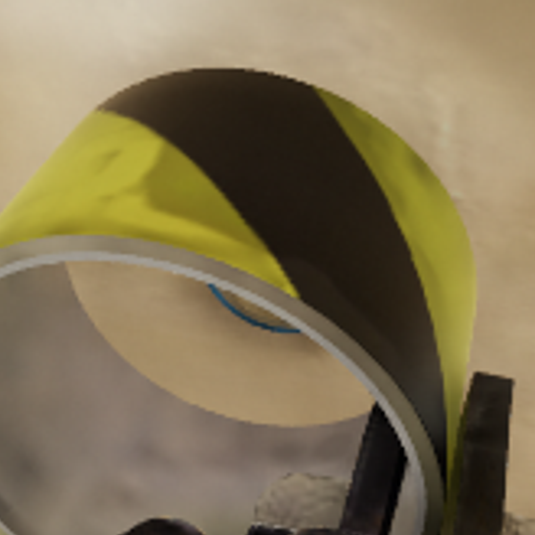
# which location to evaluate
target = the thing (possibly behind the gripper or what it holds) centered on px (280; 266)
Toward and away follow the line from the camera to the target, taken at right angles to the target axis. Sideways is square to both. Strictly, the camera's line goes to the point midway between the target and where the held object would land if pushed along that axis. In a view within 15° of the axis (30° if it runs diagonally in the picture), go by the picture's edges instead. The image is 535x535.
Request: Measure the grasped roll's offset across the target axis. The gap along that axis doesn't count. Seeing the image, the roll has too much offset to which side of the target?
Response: The left

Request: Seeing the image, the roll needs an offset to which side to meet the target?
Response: The right

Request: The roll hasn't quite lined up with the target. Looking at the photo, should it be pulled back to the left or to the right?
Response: It should be pulled back to the right.

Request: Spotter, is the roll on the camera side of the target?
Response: Yes

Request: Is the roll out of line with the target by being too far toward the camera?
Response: Yes
